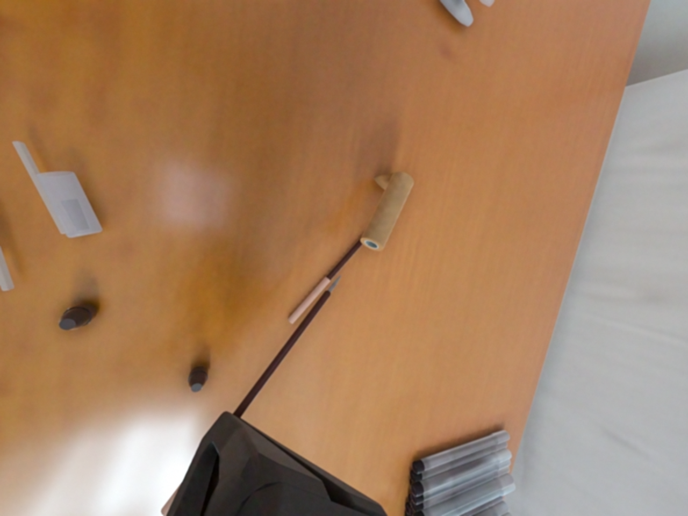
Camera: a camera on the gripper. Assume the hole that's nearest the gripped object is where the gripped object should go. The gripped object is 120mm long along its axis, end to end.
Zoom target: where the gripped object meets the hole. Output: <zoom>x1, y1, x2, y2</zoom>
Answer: <zoom>280, 210, 400, 330</zoom>
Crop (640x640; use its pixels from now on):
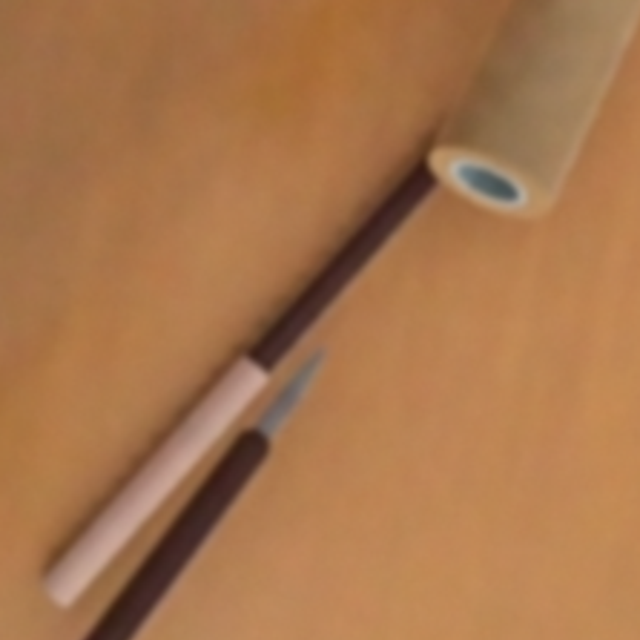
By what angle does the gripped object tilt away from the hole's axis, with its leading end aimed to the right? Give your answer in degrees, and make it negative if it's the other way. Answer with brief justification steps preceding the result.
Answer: Leading end at [326, 345]
30 mm back along its center line: [140, 595]
If it were straight, that would be at [186, 624]
The difference has a component of 53.3 px to the left
At about 10.6 px/mm, that's 53.3 / 10.6 = 5.0 mm
Its rear end leans asin(5.0 / 30) = 10° that way, so its leading end points to the right
So: +10
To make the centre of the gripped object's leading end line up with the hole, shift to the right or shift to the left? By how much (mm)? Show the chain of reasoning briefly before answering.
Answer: Leading end at [326, 345], hole at [488, 183]
Gap along the axis ≈ 20.6 mm
Pushed straight in, it lands at [412, 174]
Its miss has a component of 71.5 px to the left
Scale that way ≈ 9.8 px/mm
Offset = 71.5 / 9.8 = 7.3 mm
So: right, 7.3 mm
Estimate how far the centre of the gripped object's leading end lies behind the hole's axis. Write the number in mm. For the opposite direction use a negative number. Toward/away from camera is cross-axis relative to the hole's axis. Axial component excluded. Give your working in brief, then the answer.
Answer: Leading end at [326, 345], hole at [488, 183]
Gap along the axis ≈ 20.6 mm
Pushed straight in, it lands at [412, 174]
Its miss has a component of 24.4 px away from the viewer
Scale that way ≈ 3.48 px/mm
Offset = 24.4 / 3.48 = 7.0 mm
So: +7.0
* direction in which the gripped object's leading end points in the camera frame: [0.58, -0.76, 0.28]
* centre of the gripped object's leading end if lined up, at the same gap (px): [400, 365]
